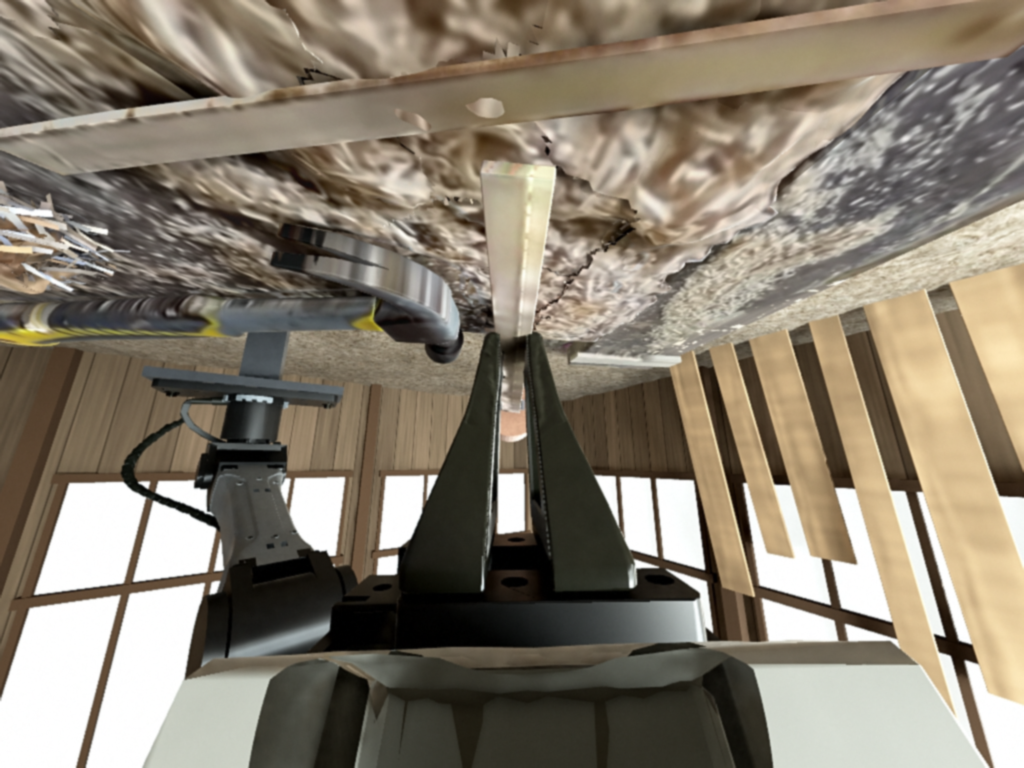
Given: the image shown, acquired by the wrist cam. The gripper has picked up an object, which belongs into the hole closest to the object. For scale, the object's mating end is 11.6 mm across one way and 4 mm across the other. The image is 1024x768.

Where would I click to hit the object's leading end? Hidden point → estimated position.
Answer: [511, 409]

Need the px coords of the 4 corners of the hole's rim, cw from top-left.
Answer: [501, 400], [522, 400], [522, 409], [501, 409]

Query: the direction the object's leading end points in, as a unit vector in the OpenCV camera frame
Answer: [-0.01, 0.40, 0.92]

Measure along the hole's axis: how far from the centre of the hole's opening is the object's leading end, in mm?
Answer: Unclear when looking along the axis: roughly 0 to 14 mm. A side view would settle it.

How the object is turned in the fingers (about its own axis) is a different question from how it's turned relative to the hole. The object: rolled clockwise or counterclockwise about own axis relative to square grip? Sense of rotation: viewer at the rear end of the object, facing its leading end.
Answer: clockwise

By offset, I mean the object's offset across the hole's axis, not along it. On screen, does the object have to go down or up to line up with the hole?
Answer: Up

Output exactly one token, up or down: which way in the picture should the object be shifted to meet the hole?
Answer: up

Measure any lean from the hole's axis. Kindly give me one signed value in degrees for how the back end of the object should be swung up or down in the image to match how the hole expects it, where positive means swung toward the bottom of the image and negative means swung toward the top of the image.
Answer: +10°

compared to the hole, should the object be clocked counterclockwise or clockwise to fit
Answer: counterclockwise

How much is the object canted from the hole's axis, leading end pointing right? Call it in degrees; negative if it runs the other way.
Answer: +1

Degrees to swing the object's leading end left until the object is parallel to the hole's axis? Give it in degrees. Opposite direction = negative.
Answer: +1
